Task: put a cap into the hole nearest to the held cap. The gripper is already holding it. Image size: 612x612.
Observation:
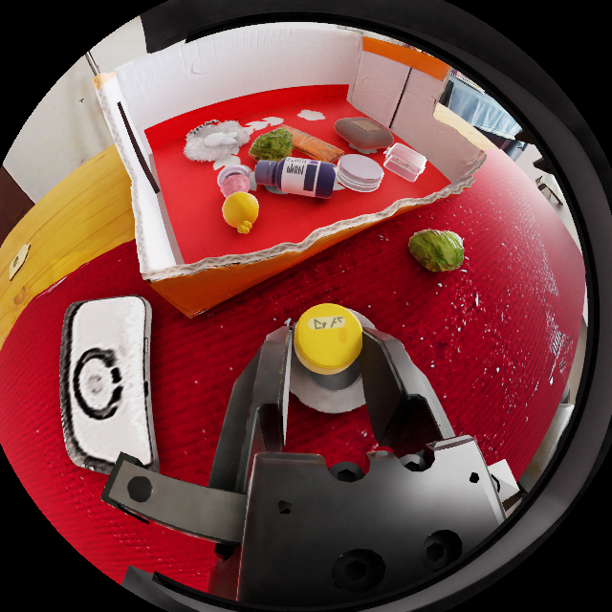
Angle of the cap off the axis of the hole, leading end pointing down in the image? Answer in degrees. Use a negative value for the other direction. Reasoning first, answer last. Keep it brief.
Leading end at (326, 342)
10 mm back along its center line: (329, 335)
If it were straight, that would be at (330, 338)
The difference has a component of 2.6 px up in the image
At about 2.23 px/mm, that's 2.6 / 2.23 = 1.2 mm
Its tail end leans asin(1.2 / 10) = 7° that way, so its leading end points down in the image
Answer: +7
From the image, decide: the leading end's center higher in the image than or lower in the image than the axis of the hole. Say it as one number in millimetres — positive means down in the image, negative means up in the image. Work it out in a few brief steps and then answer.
Leading end at (326, 342), hole at (336, 358)
Gap along the axis ≈ 3.1 mm
Pushed straight in, it lands at (325, 343)
Its miss has a component of 14.7 px up in the image
Scale that way ≈ 2.01 px/mm
Offset = 14.7 / 2.01 = 7.3 mm
Answer: -7.3
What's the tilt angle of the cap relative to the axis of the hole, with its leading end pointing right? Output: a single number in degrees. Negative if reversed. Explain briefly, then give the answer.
Leading end at (326, 342)
10 mm back along its center line: (329, 335)
If it were straight, that would be at (330, 338)
The difference has a component of 1.1 px left
At about 2.25 px/mm, that's 1.1 / 2.25 = 0.5 mm
Its tail end leans asin(0.5 / 10) = 3° that way, so its leading end points right
Answer: +3
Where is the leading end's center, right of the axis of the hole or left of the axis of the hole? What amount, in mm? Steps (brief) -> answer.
Leading end at (326, 342), hole at (336, 358)
Gap along the axis ≈ 3.1 mm
Pushed straight in, it lands at (325, 343)
Its miss has a component of 10.4 px left
Scale that way ≈ 2.01 px/mm
Offset = 10.4 / 2.01 = 5.2 mm
Answer: Left, 5.2 mm
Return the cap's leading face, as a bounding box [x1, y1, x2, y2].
[294, 312, 358, 374]
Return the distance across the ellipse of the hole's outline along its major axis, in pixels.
65 px
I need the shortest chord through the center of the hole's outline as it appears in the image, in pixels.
63 px
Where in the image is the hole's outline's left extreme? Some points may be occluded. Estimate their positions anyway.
(303, 358)
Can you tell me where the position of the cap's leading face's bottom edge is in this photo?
(327, 374)
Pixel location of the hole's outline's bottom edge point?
(337, 391)
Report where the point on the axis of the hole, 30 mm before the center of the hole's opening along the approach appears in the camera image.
(353, 348)
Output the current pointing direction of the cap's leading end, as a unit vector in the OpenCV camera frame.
[-0.04, 0.45, 0.89]
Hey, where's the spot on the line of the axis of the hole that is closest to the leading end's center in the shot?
(337, 357)
